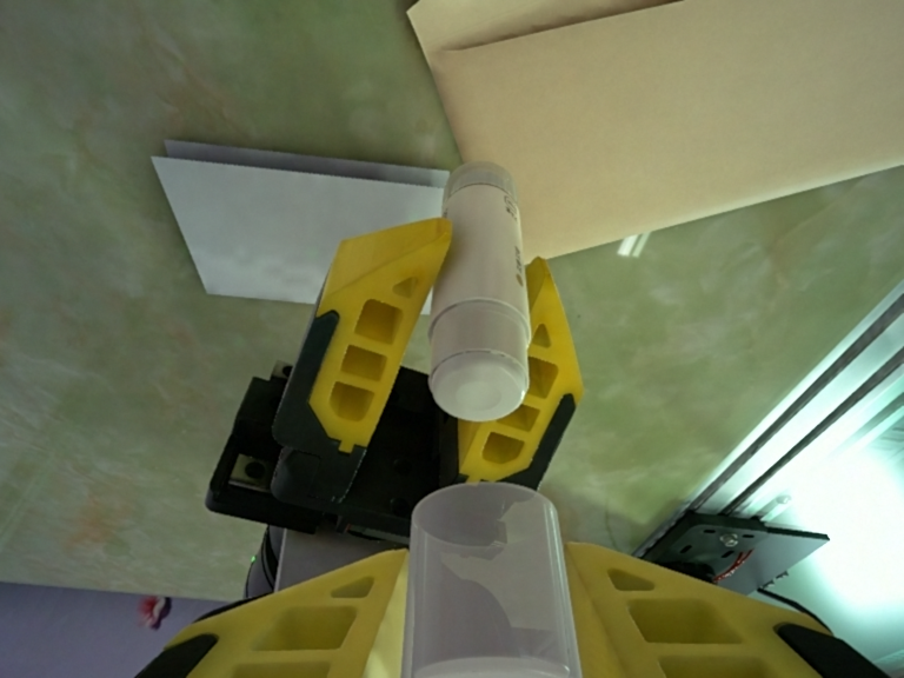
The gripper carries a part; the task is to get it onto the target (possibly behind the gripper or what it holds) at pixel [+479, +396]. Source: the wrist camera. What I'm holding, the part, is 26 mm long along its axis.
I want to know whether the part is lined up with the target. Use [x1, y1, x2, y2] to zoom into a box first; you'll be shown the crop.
[280, 248, 710, 678]
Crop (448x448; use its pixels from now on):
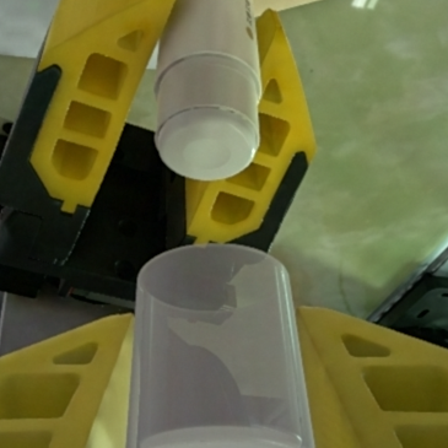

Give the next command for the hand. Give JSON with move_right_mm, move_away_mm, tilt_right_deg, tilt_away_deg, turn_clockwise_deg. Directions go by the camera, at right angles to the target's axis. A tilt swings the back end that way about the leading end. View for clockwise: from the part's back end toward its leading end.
{"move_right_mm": -0.5, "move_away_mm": 1.7, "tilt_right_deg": -1, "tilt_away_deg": -1, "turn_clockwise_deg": 0}
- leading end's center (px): [212, 280]
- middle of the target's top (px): [207, 154]
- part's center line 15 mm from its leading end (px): [216, 375]
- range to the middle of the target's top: 11.5 cm
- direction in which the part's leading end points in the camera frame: [0.01, -0.71, 0.71]
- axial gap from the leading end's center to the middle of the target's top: 29 mm
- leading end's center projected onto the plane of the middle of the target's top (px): [209, 149]
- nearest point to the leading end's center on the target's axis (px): [210, 285]
